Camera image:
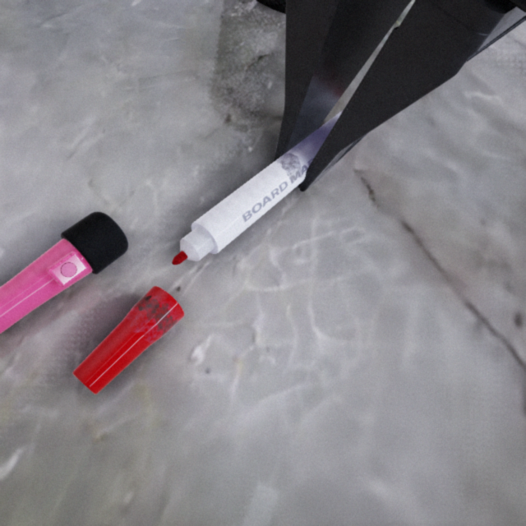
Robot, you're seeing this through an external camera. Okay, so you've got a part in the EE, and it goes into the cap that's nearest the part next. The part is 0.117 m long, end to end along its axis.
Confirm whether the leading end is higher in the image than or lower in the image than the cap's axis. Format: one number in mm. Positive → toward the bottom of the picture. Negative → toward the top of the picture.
-8.1
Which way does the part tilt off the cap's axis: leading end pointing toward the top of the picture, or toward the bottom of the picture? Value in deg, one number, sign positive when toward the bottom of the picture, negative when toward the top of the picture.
-4
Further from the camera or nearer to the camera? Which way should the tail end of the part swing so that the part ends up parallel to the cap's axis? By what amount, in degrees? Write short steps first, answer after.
Leading end at [172, 264]
50 mm back along its center line: [267, 188]
If it were straight, that would be at [260, 184]
The difference has a component of 2.5 px nearer to the camera
At about 1.52 px/mm, that's 2.5 / 1.52 = 1.6 mm
Its tail end leans asin(1.6 / 50) = 2° that way, so its leading end points further from the camera
Answer: Further, 2°
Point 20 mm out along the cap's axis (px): [209, 262]
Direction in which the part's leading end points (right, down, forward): [-0.65, 0.60, -0.46]
